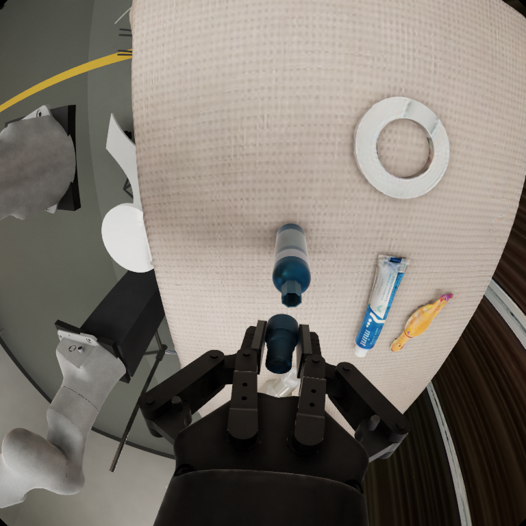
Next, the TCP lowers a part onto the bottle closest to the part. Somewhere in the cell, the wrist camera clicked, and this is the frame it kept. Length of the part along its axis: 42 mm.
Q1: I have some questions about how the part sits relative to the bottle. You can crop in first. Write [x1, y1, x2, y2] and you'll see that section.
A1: [220, 260, 360, 400]
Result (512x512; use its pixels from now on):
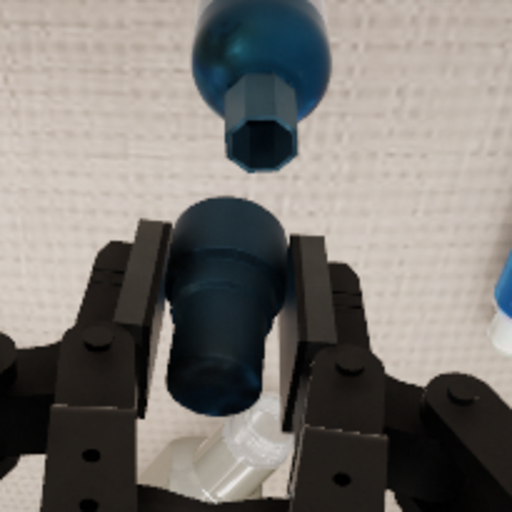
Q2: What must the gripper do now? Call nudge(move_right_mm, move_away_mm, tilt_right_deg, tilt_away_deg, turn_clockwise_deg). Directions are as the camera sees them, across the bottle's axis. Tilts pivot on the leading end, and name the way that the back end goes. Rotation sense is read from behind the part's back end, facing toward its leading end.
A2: nudge(6.8, 1.7, 1, 3, 0)
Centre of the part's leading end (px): (230, 238)
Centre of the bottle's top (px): (261, 144)
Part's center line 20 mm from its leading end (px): (225, 306)
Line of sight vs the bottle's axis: 39°
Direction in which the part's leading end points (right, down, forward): [0.11, -0.46, 0.88]
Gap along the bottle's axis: 34 mm
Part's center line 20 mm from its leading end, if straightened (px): (227, 310)
